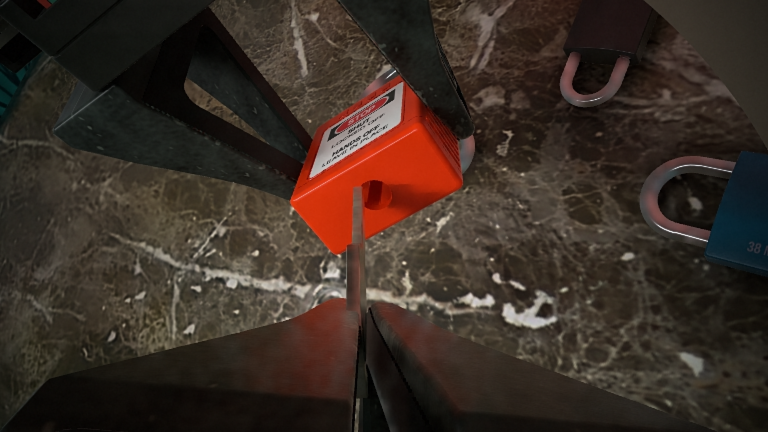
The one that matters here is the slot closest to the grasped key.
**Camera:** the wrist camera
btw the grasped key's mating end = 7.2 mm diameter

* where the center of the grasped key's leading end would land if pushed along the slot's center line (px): [360, 187]
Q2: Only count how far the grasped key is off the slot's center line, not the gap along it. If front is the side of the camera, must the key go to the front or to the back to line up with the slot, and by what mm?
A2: To the back, 1.6 mm.
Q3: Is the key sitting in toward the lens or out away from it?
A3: in
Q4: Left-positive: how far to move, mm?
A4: -3.7 mm
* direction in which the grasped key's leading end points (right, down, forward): [-0.03, -0.52, 0.86]
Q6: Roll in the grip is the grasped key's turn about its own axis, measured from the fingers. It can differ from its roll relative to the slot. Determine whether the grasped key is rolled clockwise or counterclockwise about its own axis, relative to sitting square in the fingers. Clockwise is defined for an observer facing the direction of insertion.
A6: counterclockwise
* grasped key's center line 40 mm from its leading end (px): [358, 303]
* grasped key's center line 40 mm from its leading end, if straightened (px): [340, 304]
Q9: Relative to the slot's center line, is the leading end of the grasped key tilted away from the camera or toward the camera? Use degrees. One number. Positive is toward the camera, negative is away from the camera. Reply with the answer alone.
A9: -1
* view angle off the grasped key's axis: 29°
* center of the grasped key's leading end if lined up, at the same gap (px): [373, 202]
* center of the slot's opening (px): [374, 195]
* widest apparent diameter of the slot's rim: 34 px
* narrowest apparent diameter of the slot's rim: 30 px
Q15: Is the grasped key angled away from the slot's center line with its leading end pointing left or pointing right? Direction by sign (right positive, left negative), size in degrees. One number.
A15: -5
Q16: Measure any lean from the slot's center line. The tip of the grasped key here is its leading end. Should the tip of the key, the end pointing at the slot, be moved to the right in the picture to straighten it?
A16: Yes
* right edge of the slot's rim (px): [391, 197]
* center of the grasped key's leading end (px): [359, 194]
